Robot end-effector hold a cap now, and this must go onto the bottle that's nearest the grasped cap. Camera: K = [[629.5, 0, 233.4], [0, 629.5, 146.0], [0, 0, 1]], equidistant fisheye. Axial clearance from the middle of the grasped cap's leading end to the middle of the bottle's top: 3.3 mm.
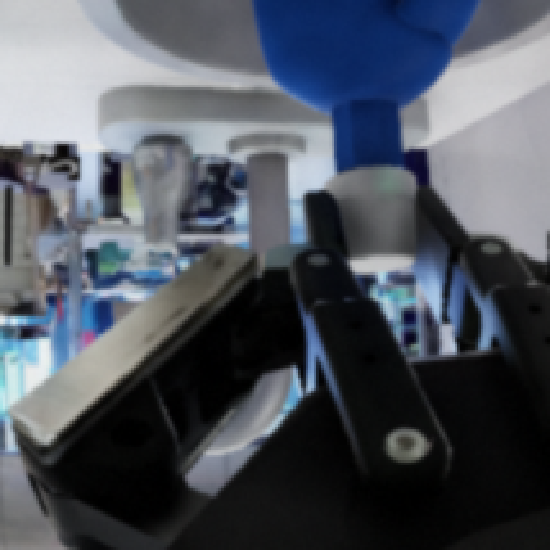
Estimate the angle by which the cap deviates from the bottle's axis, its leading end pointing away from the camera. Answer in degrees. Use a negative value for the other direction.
+10

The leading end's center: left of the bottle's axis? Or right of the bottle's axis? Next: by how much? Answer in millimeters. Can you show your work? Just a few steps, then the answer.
Leading end at (369, 183), bottle at (370, 172)
Gap along the axis ≈ 3.3 mm
Pushed straight on, it lands at (368, 171)
Its miss has a component of 1.4 px left
Scale that way ≈ 3.62 px/mm
Offset = 1.4 / 3.62 = 0.4 mm
Answer: 0.4 mm left

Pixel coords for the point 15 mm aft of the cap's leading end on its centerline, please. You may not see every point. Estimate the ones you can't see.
(374, 236)

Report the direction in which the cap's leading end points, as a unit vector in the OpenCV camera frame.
[-0.01, -0.92, 0.40]

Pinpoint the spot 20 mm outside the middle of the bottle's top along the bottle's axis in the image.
(375, 245)

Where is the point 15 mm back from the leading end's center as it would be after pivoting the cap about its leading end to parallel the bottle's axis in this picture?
(373, 238)
